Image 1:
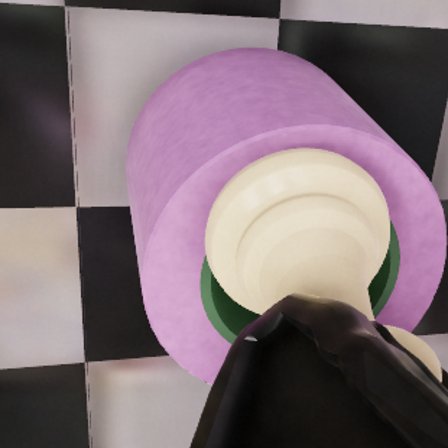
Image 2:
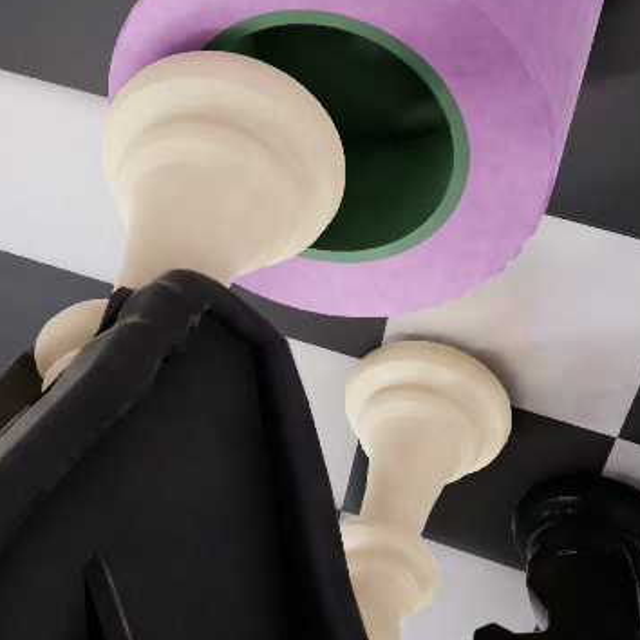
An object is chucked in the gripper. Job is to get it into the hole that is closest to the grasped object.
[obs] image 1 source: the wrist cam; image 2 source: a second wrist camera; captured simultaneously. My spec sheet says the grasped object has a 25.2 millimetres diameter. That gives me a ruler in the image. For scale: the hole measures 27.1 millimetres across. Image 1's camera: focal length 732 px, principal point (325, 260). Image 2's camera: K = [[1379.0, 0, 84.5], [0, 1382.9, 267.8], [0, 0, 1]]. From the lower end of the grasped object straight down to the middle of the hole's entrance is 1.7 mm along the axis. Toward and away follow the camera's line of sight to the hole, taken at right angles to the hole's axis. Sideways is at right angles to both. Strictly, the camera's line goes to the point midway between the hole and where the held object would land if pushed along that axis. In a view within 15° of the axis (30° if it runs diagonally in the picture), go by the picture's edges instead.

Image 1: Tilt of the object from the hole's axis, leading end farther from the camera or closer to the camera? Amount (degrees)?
2° closer
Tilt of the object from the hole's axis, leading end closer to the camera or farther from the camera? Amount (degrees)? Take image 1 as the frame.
2° closer
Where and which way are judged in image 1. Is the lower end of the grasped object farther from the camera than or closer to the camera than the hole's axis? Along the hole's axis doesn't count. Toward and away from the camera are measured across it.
Closer
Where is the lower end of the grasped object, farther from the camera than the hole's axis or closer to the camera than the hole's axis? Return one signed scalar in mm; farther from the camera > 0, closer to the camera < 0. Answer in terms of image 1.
-8.9
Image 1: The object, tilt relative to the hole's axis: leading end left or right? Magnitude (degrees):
4° right
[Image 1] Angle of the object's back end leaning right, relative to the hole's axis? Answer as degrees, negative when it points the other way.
-4
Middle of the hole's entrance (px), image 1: (303, 276)
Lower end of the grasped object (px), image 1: (296, 228)
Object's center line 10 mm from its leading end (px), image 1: (311, 269)
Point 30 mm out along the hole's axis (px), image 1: (372, 413)
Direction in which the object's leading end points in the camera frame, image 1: [-0.23, -0.55, 0.80]
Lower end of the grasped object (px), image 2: (226, 150)
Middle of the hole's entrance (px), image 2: (317, 143)
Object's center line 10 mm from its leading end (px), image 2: (200, 211)
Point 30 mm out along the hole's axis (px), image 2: (221, 336)
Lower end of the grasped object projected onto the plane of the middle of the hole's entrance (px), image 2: (231, 141)
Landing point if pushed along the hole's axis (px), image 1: (293, 222)
